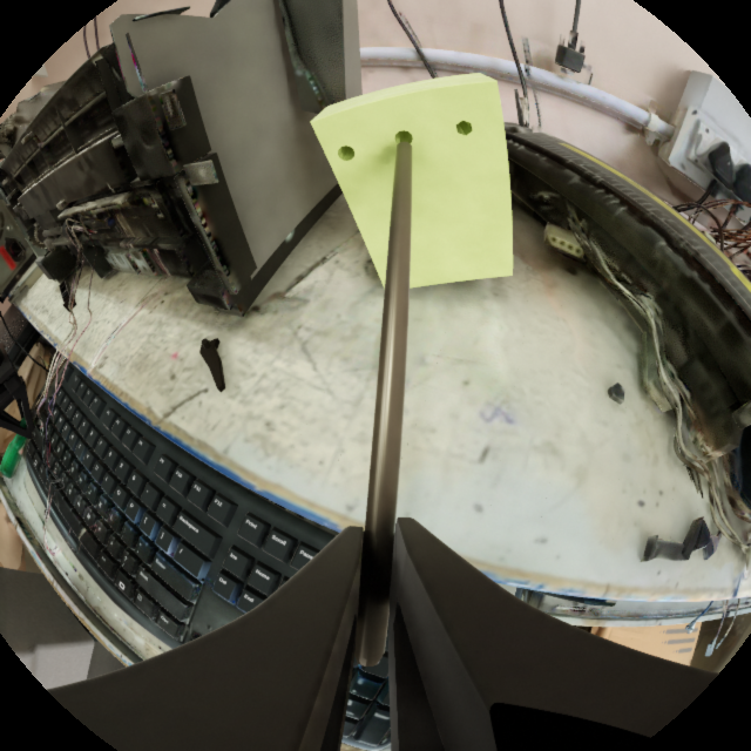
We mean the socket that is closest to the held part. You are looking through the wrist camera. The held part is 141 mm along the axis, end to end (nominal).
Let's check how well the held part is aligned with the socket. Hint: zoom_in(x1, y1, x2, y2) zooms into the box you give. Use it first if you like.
zoom_in(350, 100, 470, 220)
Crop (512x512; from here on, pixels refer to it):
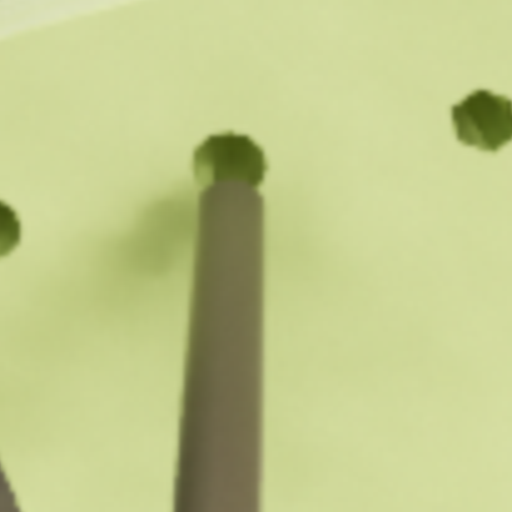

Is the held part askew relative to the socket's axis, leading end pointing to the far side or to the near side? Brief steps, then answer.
Leading end at (230, 206)
30 mm back along its center line: (221, 429)
If it were straight, that would be at (227, 350)
The difference has a component of 84.6 px to the far side
At about 13.35 px/mm, that's 84.6 / 13.35 = 6.3 mm
Its tail end leans asin(6.3 / 30) = 12° that way, so its leading end points to the near side
Answer: Near side

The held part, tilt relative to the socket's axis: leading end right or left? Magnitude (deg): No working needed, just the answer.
0°

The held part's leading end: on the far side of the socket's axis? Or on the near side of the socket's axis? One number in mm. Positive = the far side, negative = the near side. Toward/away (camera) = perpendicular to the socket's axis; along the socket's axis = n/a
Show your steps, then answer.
Leading end at (230, 206), socket at (229, 165)
Gap along the axis ≈ 5.4 mm
Pushed straight in, it lands at (231, 187)
Its miss has a component of 22.3 px to the far side
Scale that way ≈ 10.58 px/mm
Offset = 22.3 / 10.58 = 2.1 mm
Answer: 2.1

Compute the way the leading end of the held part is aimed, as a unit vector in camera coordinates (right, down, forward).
[0.08, -0.95, 0.30]

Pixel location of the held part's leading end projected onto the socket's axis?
(228, 183)
